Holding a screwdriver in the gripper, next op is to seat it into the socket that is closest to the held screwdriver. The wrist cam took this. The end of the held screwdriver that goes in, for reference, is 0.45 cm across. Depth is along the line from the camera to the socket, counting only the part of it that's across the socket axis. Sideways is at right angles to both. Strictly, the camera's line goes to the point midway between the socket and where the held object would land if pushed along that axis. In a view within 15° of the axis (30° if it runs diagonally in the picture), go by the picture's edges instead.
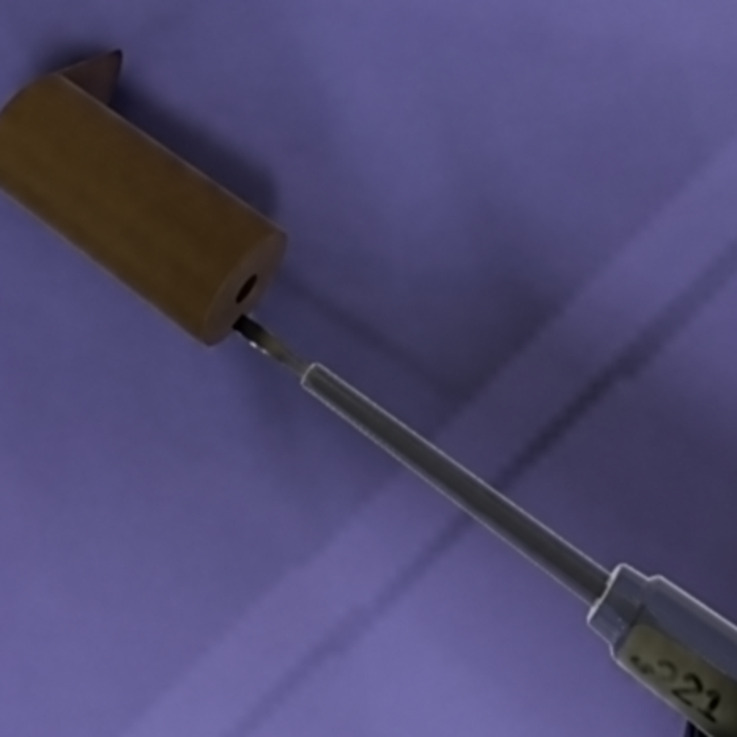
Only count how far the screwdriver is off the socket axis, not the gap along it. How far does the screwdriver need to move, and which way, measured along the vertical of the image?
5.0 mm toward the top
